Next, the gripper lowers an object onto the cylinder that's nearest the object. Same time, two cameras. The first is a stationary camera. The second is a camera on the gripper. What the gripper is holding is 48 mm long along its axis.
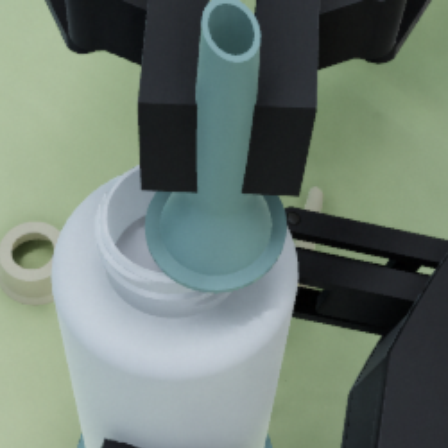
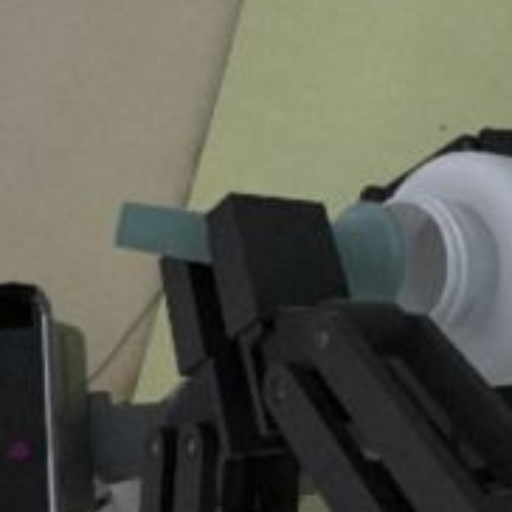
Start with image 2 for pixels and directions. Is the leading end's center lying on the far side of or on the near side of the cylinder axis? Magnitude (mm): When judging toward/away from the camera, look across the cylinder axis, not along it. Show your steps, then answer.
Image 2: leading end at (362, 263), cylinder at (399, 263)
Image 1: leading end at (215, 228), cylinder at (173, 215)
Let g be the gap along the axis, d the offset away from image 2's camera, and s the offset downward in image 2
s ≈ 0.3 mm
In image 2 it looks 6.5 mm out along the axis: 0.69 g + 0.72 d = 6.5
In image 1 it looks -2.2 mm out along the axis: 0.56 g - 0.45 d + 0.7 s = -2.2
Solving: g = 1.7 mm, d = 7.4 mm
So: 7.4 mm to the far side
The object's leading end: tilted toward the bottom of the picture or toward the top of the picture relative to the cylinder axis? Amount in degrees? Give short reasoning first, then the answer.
Leading end at (362, 263)
30 mm back along its center line: (217, 239)
If it were straight, that would be at (221, 254)
The difference has a component of 14.8 px toward the top of the picture
At about 6.56 px/mm, that's 14.8 / 6.56 = 2.3 mm
Its back end leans asin(2.3 / 30) = 4° that way, so its leading end points toward the bottom of the picture
So: 4° down
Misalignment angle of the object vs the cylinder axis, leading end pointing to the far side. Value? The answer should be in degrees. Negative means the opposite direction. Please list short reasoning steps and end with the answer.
Leading end at (362, 263)
30 mm back along its center line: (217, 239)
If it were straight, that would be at (221, 254)
The difference has a component of 6.2 px to the far side
At about 3.65 px/mm, that's 6.2 / 3.65 = 1.7 mm
Its back end leans asin(1.7 / 30) = 3° that way, so its leading end points to the near side
So: -3
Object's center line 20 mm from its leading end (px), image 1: (220, 158)
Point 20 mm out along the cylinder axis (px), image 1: (172, 133)
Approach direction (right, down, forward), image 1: [0.07, 0.37, 0.93]
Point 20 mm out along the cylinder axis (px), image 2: (310, 257)
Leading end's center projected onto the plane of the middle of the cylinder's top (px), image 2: (369, 263)
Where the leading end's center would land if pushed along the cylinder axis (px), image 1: (214, 234)
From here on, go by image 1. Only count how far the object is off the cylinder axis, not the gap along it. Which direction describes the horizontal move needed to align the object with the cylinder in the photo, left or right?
Left
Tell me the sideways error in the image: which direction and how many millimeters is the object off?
Right, 6.5 mm
